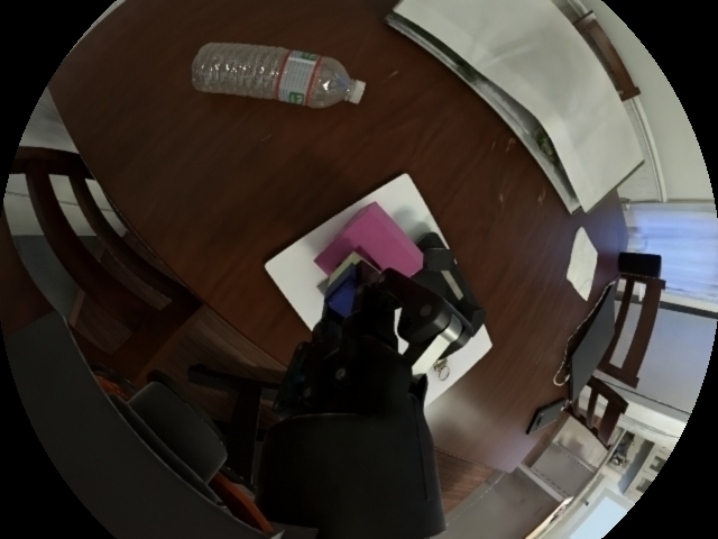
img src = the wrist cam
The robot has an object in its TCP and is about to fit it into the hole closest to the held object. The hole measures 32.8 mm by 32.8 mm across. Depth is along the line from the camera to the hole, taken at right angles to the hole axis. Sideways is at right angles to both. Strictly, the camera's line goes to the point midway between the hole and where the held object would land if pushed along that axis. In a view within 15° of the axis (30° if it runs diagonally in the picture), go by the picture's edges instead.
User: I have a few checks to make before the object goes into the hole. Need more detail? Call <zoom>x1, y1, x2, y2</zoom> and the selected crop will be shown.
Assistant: <zoom>290, 210, 410, 330</zoom>
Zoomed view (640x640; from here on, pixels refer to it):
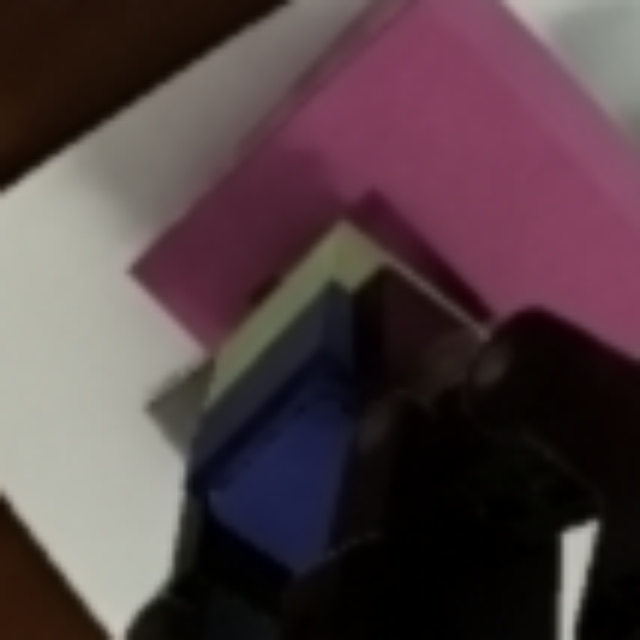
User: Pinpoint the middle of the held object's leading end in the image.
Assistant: [355, 341]
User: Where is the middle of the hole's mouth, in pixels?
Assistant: [374, 312]
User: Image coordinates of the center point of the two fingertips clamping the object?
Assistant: [333, 383]
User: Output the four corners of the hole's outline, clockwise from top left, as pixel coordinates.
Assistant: [245, 297], [373, 185], [509, 328], [375, 428]
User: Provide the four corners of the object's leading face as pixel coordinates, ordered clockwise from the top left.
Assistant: [343, 217], [493, 336], [367, 454], [221, 347]
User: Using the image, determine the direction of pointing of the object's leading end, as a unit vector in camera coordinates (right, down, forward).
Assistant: [0.06, -0.49, 0.87]
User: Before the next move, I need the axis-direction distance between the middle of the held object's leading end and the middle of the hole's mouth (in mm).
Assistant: 10.2
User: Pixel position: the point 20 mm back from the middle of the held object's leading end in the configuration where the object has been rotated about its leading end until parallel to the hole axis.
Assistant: [320, 404]
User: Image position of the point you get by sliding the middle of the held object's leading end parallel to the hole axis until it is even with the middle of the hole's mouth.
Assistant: [371, 313]
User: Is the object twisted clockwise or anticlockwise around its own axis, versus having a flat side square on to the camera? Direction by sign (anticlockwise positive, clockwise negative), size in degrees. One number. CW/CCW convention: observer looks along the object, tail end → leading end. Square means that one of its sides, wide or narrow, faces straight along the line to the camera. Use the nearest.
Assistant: -33.5
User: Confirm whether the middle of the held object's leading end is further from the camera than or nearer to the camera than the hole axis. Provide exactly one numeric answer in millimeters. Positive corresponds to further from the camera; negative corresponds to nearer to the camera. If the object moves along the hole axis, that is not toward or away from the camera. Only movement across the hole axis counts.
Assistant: 0.4
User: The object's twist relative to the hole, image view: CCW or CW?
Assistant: CCW
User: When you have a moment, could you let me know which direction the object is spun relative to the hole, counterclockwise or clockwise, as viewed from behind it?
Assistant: Counterclockwise
